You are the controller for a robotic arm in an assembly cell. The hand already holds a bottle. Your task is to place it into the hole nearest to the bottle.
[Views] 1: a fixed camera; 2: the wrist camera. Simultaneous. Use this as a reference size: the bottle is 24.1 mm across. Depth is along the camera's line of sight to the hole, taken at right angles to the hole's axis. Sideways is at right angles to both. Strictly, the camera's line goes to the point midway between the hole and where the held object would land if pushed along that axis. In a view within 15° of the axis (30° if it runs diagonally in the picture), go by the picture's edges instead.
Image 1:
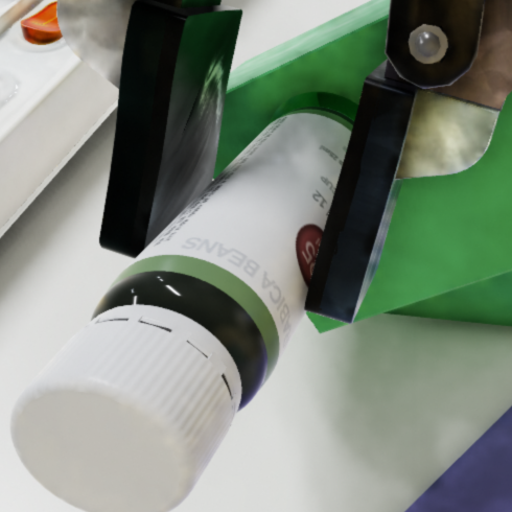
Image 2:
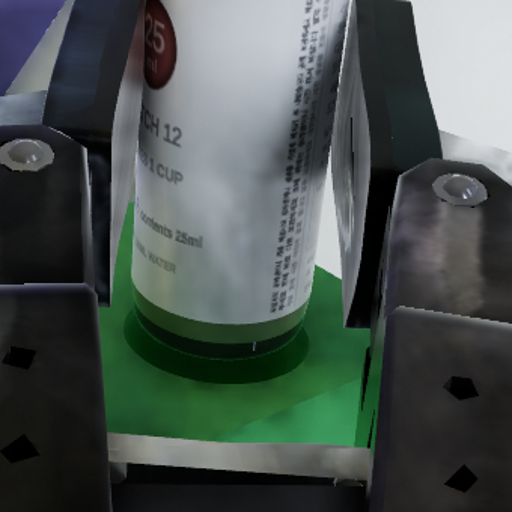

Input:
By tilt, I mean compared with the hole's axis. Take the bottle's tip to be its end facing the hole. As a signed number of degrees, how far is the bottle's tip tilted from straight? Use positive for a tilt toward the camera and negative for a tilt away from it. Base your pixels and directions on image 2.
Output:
-2°
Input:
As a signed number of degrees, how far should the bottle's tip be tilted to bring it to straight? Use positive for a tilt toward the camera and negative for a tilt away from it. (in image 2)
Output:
+2°
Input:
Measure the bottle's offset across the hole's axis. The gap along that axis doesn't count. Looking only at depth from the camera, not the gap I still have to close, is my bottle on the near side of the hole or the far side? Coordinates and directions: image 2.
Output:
It's on the far side.
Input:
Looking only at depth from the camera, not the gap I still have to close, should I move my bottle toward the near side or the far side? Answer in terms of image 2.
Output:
Toward the near side.
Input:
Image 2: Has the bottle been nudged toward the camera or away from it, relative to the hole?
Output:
Away from it
